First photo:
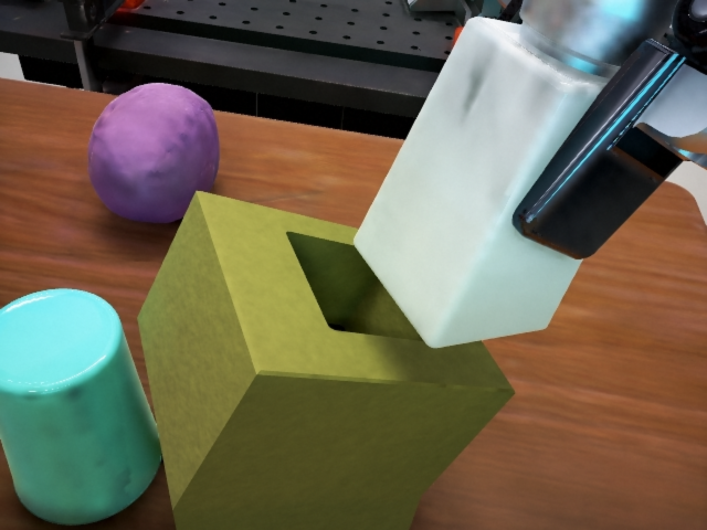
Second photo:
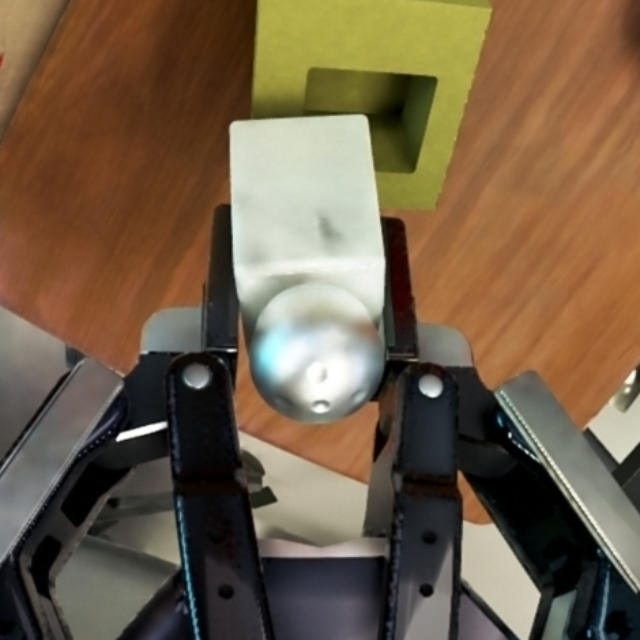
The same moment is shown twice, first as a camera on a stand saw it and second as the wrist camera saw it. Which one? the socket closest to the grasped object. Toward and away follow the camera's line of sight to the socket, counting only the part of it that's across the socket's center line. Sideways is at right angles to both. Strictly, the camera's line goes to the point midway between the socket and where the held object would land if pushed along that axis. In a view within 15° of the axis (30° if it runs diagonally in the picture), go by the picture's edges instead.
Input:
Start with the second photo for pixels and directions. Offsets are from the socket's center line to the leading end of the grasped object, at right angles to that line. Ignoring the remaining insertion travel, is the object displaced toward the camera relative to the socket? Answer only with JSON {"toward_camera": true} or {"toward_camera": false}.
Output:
{"toward_camera": false}

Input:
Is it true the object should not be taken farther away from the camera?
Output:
Yes

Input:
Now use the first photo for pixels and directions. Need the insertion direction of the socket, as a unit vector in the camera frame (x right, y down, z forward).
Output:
[-0.48, 0.74, 0.47]

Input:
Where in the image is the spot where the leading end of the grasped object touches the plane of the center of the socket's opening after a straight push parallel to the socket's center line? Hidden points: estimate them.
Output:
(407, 339)

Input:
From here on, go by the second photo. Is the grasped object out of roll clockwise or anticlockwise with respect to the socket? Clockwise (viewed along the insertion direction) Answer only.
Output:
Anticlockwise

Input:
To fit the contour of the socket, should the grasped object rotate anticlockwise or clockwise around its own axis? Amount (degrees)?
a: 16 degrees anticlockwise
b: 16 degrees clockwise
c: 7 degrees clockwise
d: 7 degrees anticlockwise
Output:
c

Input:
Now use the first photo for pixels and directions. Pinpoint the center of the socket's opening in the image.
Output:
(364, 286)

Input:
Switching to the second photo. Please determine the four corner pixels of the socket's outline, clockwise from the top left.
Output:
(307, 66), (439, 76), (414, 174), (297, 168)

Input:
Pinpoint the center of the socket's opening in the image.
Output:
(365, 124)

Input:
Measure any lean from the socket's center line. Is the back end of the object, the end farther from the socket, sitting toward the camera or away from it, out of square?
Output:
Toward the camera

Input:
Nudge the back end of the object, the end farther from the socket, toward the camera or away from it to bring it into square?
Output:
Away from it

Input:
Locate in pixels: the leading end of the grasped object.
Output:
(301, 175)

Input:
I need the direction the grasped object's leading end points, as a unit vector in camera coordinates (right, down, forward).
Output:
[-0.12, -0.52, 0.85]

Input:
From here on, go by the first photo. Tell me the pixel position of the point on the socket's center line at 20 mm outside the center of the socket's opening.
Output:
(404, 227)

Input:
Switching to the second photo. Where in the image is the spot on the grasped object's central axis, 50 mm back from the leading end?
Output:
(311, 298)

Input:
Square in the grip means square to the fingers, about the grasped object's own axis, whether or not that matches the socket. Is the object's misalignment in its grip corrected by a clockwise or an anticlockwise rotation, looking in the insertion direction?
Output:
Clockwise

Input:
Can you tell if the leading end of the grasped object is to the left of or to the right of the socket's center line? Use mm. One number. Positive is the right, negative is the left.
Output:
-18.7

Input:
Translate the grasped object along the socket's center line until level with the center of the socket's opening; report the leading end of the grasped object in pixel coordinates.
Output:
(300, 133)

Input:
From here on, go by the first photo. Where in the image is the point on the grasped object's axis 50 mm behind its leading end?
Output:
(551, 88)

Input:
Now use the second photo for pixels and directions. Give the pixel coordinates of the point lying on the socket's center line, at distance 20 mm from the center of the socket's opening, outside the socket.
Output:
(371, 170)

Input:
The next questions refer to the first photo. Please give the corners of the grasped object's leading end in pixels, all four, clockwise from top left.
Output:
(349, 242), (461, 236), (547, 331), (428, 352)

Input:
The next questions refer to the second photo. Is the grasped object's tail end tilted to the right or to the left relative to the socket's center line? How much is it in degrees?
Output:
Right, 2 degrees

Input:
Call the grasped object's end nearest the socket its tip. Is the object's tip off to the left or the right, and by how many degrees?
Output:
The left, 2°

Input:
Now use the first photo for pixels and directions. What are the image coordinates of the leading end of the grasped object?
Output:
(447, 286)
